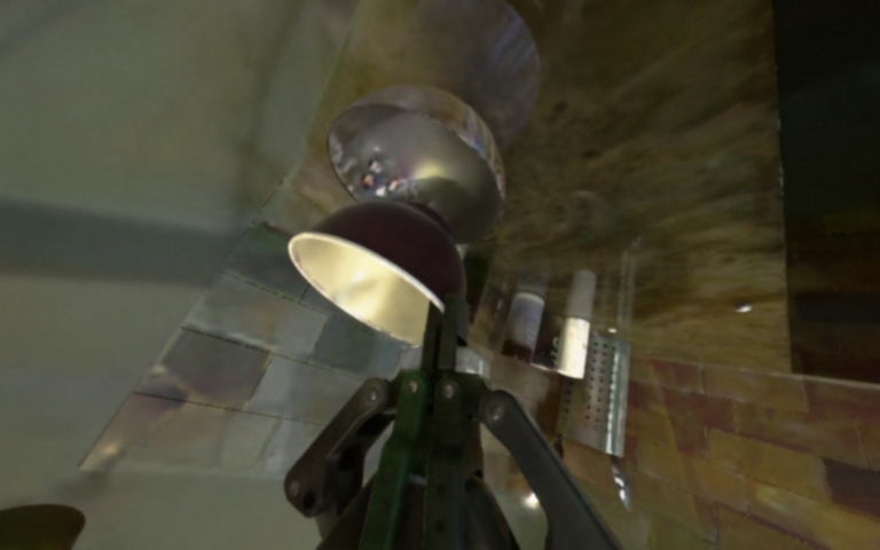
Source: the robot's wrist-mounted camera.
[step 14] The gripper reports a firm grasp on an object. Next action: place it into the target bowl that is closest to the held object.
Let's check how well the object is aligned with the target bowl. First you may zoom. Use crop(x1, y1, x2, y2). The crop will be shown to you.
crop(220, 10, 600, 390)
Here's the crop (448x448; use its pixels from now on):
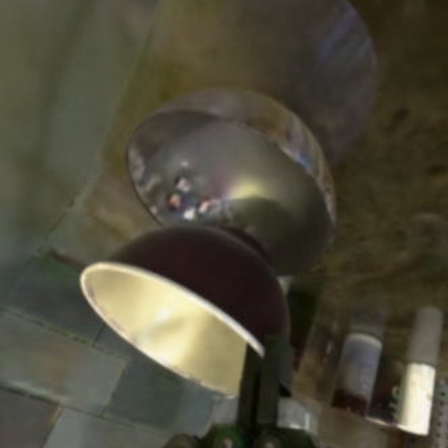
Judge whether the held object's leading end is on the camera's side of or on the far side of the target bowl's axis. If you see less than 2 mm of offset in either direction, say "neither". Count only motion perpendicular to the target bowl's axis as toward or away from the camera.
Far side
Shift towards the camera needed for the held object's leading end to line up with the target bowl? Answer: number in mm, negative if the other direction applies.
20.7
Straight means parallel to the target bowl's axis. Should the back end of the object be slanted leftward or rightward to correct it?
It should be slanted rightward.
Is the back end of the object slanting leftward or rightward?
It slants leftward.
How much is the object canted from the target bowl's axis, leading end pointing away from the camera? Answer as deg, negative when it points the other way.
8.0
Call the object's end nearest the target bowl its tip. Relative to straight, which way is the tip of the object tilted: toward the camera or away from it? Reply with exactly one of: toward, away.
away
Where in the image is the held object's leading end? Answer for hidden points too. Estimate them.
[236, 258]
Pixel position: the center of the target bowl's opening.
[228, 217]
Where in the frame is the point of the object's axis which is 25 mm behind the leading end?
[217, 287]
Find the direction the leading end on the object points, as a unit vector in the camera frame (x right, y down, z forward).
[0.41, -0.77, 0.50]
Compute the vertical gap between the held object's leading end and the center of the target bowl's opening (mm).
10.9
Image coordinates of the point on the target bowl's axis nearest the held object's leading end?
[221, 232]
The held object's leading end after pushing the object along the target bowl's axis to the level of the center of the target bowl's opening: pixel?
[242, 245]
